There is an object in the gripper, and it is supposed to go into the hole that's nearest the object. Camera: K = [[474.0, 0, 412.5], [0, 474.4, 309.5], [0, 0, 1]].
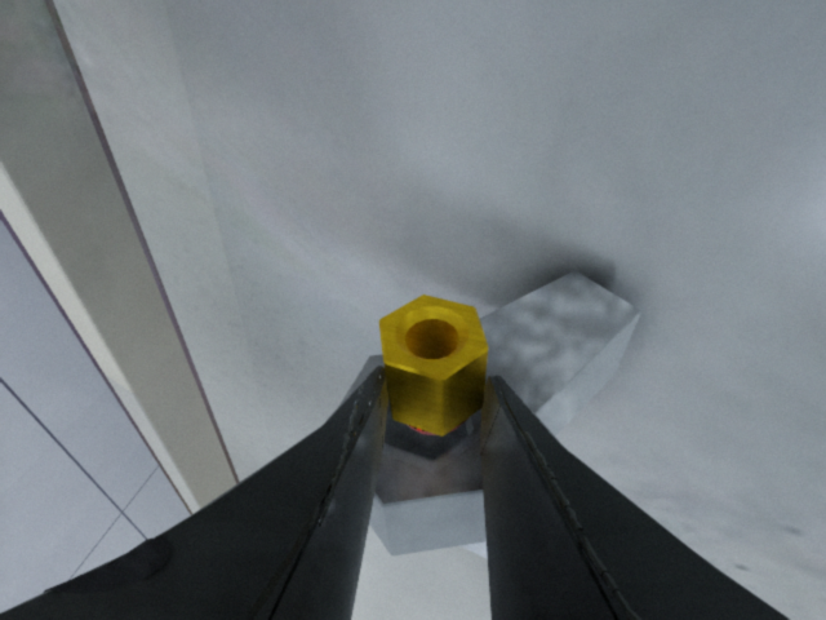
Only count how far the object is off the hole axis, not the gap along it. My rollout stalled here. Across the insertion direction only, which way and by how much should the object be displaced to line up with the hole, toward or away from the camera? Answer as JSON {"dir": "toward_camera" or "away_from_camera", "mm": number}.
{"dir": "away_from_camera", "mm": 1.9}
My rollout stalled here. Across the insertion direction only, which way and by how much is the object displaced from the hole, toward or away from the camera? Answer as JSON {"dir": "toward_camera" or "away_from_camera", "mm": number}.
{"dir": "toward_camera", "mm": 1.9}
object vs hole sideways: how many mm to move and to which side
2.5 mm, left
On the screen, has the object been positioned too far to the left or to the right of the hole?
It has been positioned too far to the right.
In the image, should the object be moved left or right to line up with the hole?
Left
